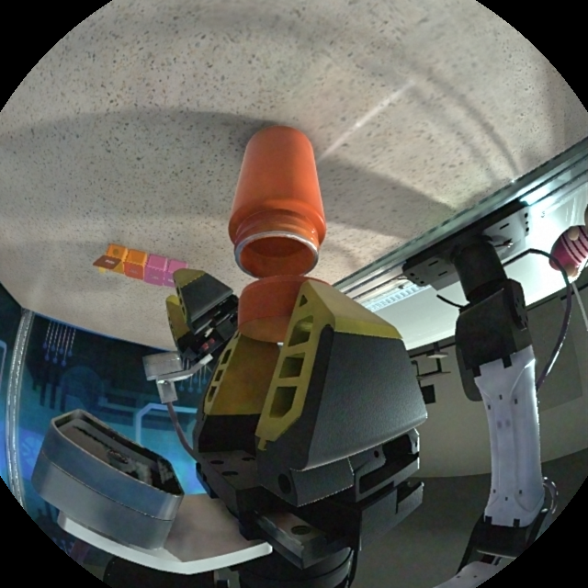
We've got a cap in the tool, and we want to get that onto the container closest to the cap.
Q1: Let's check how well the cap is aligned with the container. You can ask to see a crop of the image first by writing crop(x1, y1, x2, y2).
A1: crop(220, 210, 380, 370)
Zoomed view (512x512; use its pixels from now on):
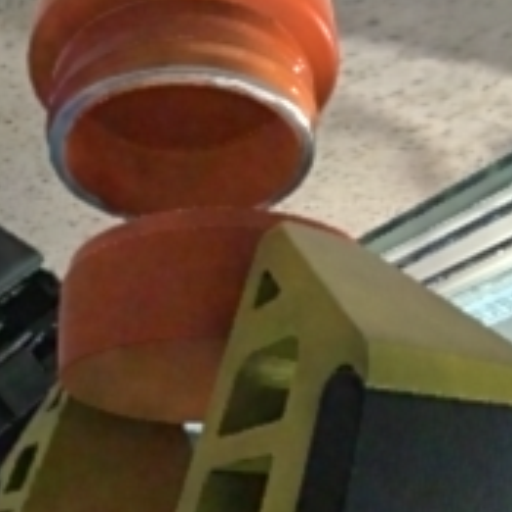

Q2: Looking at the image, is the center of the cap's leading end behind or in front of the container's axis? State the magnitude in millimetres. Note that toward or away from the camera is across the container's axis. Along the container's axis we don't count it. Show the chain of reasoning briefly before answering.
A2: Leading end at (221, 280), container at (181, 162)
Gap along the axis ≈ 12.7 mm
Pushed straight on, it lands at (219, 213)
Its miss has a component of 51.3 px away from the viewer
Scale that way ≈ 3.37 px/mm
Offset = 51.3 / 3.37 = 15.2 mm
=> behind, 15.2 mm

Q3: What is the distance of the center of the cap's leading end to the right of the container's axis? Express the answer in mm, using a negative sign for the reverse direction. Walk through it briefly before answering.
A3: Leading end at (221, 280), container at (181, 162)
Gap along the axis ≈ 12.7 mm
Pushed straight on, it lands at (219, 213)
Its miss has a component of 37.8 px to the right
Scale that way ≈ 6.18 px/mm
Offset = 37.8 / 6.18 = 6.1 mm
=> 6.1

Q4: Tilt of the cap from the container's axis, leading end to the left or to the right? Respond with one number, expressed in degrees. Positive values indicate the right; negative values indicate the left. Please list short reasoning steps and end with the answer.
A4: Leading end at (221, 280)
10 mm back along its center line: (221, 339)
If it were straight, that would be at (222, 338)
The difference has a component of 0.8 px to the left
At about 6.35 px/mm, that's 0.8 / 6.35 = 0.1 mm
Its rear end leans asin(0.1 / 10) = 1° that way, so its leading end points to the right
=> 1

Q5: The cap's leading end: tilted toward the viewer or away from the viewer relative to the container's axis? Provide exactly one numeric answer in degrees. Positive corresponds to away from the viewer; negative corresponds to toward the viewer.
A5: -3

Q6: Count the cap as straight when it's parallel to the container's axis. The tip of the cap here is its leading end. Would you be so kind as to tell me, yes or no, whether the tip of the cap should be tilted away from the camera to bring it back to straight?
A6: Yes
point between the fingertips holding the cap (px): (203, 295)
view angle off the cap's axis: 67 degrees
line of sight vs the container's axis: 55 degrees
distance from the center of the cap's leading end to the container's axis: 16.4 mm
